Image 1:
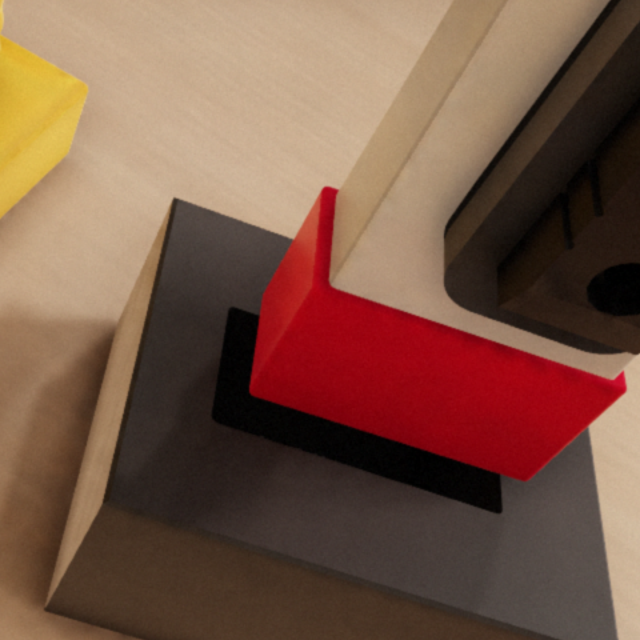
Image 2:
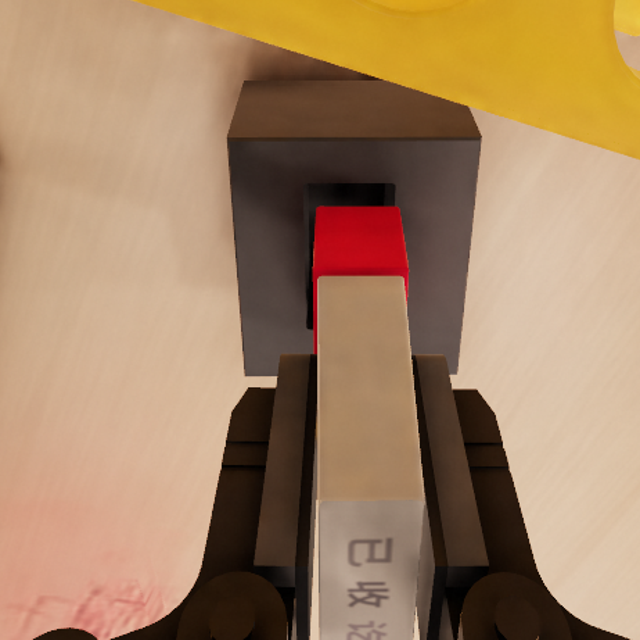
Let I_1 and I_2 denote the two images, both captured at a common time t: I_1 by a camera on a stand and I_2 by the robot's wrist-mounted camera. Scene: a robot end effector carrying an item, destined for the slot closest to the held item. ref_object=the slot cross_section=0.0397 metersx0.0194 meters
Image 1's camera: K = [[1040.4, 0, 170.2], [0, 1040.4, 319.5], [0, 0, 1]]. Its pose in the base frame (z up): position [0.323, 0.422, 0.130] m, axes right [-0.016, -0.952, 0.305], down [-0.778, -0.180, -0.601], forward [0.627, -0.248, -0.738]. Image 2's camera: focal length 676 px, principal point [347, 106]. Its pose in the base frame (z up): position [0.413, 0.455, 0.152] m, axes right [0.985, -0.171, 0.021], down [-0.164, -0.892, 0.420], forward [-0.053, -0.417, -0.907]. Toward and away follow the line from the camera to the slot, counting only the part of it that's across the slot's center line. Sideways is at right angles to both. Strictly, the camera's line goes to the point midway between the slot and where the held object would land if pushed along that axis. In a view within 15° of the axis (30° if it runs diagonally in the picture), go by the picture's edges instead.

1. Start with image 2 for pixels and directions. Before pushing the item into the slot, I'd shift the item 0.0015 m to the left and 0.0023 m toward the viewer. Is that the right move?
Yes. It's already straight, so go ahead.

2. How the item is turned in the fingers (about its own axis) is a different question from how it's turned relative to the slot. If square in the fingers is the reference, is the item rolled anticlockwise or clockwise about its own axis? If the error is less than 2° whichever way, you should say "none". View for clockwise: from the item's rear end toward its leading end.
none

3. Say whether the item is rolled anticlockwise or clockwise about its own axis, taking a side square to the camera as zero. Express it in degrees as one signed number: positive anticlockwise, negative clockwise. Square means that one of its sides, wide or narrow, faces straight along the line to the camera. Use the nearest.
-3
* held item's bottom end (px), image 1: [390, 387]
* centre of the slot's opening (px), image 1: [362, 407]
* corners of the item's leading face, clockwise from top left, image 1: [261, 294], [519, 378], [527, 485], [246, 396]
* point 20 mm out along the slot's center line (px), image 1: [438, 314]
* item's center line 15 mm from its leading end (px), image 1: [446, 316]
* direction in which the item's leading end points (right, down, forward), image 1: [-0.28, 0.60, 0.75]
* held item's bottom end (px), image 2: [356, 279]
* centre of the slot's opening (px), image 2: [348, 260]
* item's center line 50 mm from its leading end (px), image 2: [364, 489]
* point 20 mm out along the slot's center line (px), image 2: [351, 324]
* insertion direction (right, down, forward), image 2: [-0.02, -0.42, 0.91]
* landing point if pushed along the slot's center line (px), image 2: [355, 268]
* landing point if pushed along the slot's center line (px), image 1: [377, 402]

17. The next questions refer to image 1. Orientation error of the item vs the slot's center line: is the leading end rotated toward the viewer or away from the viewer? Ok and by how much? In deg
away, 1°

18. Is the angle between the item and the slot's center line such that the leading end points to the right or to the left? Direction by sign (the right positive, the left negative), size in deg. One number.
1

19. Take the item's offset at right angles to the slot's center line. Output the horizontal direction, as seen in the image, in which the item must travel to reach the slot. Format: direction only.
left

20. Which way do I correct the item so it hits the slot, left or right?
left
